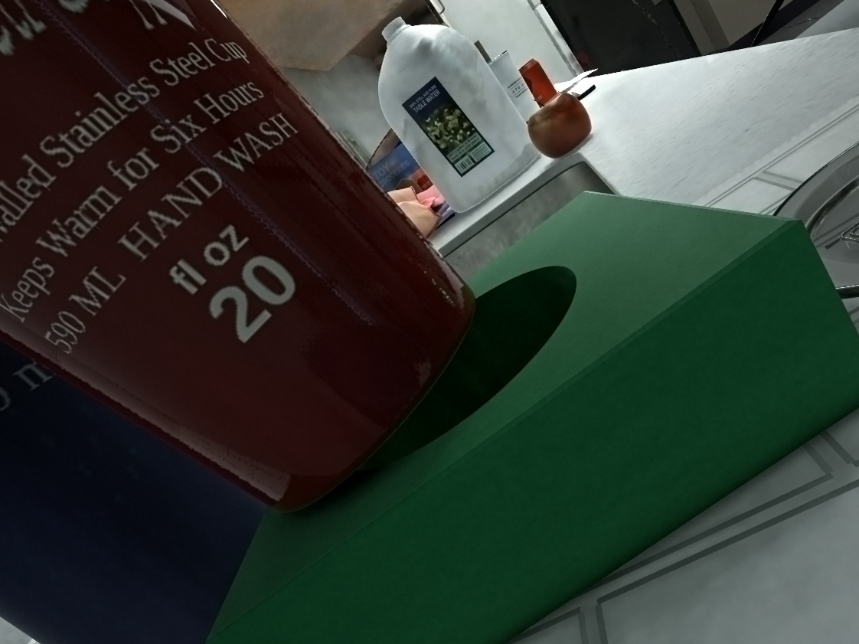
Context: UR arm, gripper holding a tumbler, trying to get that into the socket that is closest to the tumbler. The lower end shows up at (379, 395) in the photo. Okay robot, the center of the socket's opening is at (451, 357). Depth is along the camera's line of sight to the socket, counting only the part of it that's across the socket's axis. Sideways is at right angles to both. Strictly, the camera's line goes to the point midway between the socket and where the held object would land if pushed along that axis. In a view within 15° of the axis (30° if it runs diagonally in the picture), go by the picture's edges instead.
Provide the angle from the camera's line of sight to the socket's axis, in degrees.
73 deg

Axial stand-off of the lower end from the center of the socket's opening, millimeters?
4.8 mm

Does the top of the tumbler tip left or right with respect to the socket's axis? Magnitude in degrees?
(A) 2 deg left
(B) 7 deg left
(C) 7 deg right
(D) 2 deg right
B

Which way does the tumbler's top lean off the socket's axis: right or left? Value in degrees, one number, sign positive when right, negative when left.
-7

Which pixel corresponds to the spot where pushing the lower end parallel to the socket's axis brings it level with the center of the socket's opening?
(391, 408)

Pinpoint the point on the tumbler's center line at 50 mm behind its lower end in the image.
(211, 250)

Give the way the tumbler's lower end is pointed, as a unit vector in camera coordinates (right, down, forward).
[0.69, 0.66, 0.30]

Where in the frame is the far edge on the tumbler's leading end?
(368, 370)

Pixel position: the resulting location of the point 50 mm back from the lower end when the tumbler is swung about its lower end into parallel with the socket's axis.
(230, 232)

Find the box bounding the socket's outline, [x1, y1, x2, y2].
[338, 265, 576, 470]

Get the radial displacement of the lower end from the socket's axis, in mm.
19.8 mm
